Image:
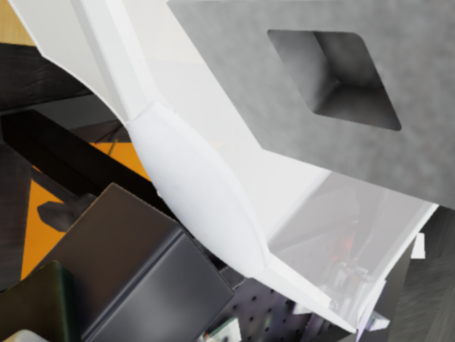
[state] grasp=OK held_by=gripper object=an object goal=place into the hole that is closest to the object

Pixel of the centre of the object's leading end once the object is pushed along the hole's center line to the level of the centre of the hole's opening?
(321, 74)

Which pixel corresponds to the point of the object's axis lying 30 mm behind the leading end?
(102, 315)

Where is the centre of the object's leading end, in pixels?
(173, 236)

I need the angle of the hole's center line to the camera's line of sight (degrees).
61 degrees

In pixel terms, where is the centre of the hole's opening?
(331, 79)

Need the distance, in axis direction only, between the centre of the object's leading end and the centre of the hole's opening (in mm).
66.6 mm

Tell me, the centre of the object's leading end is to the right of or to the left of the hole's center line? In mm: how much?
left, 3.3 mm

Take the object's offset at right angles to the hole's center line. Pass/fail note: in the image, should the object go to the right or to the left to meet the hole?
To the right

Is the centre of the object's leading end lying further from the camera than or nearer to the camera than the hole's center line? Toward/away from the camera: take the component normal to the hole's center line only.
further

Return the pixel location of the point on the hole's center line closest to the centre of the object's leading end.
(182, 244)

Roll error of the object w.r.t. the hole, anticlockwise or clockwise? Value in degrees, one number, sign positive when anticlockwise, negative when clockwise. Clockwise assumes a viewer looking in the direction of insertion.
-6
